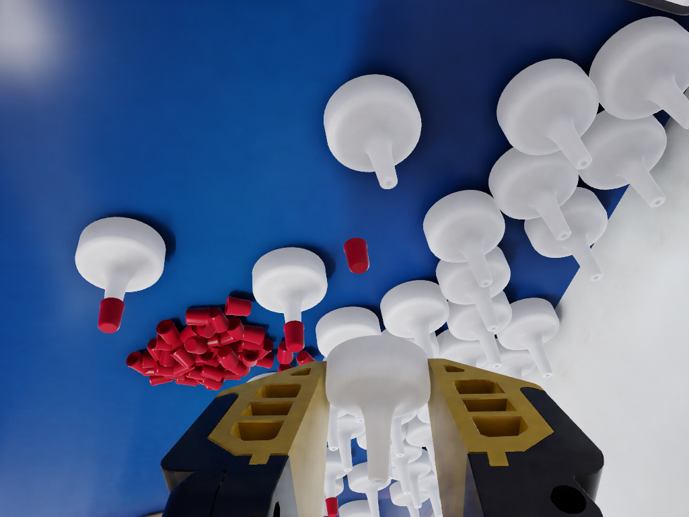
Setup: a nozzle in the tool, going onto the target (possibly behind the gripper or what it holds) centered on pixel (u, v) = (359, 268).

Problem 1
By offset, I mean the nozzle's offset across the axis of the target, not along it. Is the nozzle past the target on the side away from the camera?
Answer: Yes
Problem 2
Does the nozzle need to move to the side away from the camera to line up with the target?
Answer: No
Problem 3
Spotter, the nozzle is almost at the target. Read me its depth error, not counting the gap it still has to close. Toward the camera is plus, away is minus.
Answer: -8 mm
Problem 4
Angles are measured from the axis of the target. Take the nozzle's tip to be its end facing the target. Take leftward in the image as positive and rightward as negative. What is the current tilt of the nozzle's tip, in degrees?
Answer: -10°
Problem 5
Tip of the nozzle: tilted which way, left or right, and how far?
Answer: 10° to the right
